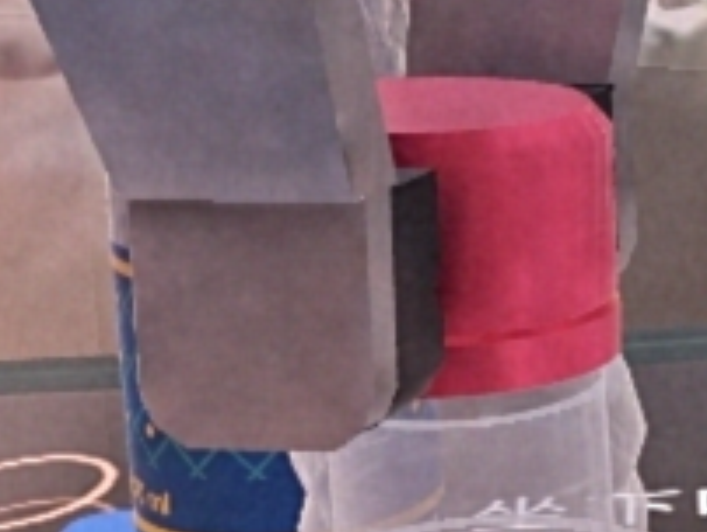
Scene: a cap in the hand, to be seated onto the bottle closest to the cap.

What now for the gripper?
Tilt the cap's tail end 2.7° left and 3.8° toward the camera, pivoting on its bottom. Move the cap 3 mm right and 3 mm toward the camera. Then guide it straight on.
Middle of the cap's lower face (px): (420,350)
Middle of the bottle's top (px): (463,376)
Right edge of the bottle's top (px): (630,363)
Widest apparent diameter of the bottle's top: 329 px
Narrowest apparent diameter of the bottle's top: 98 px
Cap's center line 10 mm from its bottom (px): (417,223)
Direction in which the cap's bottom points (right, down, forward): [0.02, 0.99, 0.11]
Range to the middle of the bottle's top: 27.6 cm
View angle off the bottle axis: 72.9°
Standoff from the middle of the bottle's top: 1 mm
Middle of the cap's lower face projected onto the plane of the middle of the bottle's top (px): (421,368)
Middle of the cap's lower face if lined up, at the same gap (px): (462,359)
